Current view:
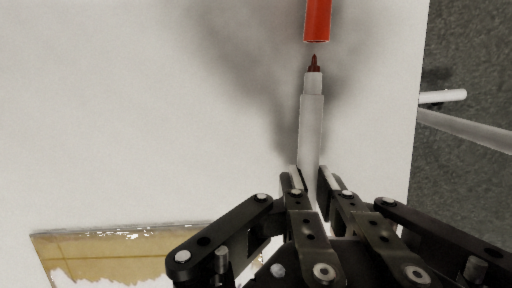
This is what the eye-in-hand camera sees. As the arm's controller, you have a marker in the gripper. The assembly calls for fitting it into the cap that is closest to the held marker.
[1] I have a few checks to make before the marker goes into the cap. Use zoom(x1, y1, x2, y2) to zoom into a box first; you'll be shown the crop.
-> zoom(260, 0, 360, 100)
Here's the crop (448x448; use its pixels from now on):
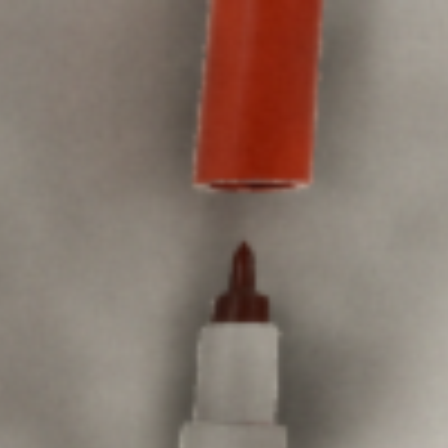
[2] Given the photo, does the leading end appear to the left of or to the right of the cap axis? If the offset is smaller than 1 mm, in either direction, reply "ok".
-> ok
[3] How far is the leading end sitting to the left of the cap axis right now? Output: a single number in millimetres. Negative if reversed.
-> +0.3
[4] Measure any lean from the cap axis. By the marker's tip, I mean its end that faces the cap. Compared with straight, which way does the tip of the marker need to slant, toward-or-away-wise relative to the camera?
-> Toward the camera
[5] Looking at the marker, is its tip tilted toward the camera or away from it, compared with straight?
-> away
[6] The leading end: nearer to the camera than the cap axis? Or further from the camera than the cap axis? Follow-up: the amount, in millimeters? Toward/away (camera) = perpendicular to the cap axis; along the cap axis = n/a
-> Hard to tell from this view: probably between 4.0 mm nearer and 22.0 mm further. I'd look again from closer, or from another side.
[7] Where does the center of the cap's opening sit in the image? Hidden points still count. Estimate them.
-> (250, 186)
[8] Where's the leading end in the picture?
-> (244, 240)
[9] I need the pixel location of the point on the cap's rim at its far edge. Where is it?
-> (250, 191)
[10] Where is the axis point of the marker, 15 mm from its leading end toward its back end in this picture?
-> (238, 348)
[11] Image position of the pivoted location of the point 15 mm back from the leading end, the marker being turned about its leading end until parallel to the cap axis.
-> (235, 348)
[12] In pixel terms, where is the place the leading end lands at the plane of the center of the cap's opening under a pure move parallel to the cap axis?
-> (248, 186)
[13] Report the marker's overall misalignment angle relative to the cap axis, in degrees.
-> 8°
